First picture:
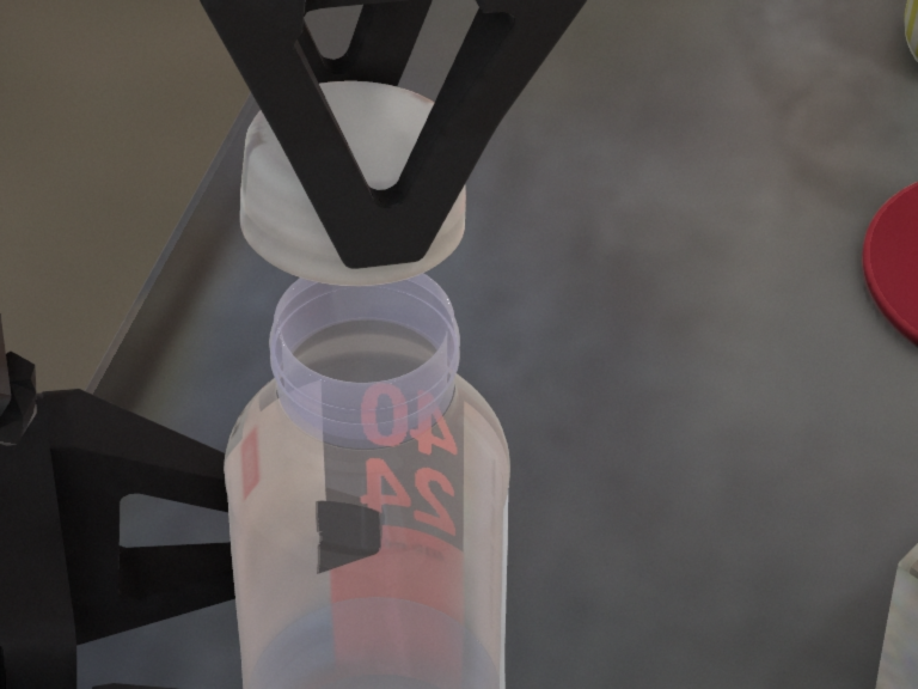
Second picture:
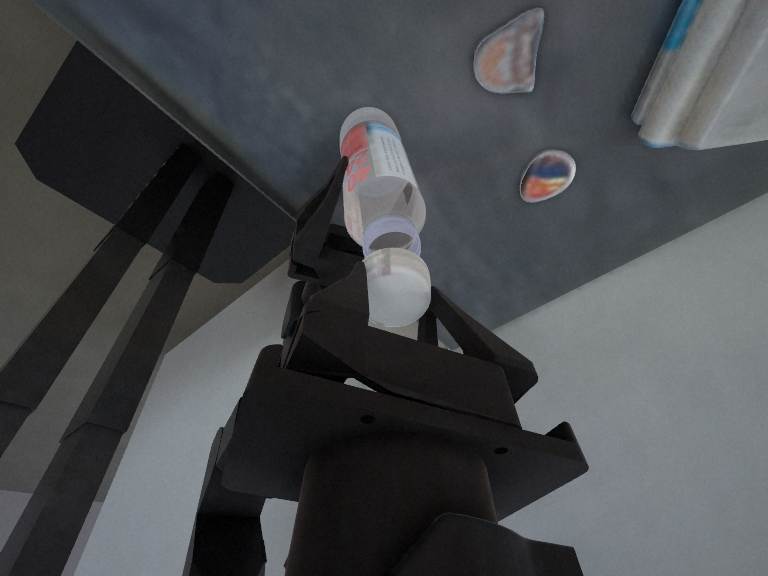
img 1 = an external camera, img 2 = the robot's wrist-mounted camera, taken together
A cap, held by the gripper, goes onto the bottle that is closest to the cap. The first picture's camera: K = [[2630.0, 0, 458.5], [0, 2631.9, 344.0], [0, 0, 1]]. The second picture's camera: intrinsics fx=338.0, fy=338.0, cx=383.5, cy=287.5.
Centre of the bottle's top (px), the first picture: (364, 319)
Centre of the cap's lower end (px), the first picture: (352, 225)
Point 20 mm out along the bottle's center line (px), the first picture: (362, 244)
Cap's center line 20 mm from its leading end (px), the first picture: (355, 133)
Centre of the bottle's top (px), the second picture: (393, 253)
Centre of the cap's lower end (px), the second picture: (392, 278)
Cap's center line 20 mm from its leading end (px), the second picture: (393, 300)
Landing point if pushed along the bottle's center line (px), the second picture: (387, 254)
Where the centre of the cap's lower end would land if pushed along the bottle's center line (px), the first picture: (355, 309)

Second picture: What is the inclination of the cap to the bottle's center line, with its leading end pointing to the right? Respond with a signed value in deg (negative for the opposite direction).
5

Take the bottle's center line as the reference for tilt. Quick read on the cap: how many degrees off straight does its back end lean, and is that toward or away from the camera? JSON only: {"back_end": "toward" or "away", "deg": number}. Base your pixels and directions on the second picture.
{"back_end": "toward", "deg": 9}

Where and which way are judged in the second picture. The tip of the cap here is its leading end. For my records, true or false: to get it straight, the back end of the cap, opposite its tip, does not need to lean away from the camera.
False

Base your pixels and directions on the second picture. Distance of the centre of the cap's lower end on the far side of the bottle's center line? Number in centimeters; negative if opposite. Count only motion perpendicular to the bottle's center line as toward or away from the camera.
-0.07

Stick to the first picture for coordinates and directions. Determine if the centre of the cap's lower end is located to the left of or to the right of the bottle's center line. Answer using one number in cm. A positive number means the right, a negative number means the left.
-0.17

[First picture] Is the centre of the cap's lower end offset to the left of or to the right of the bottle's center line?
Left
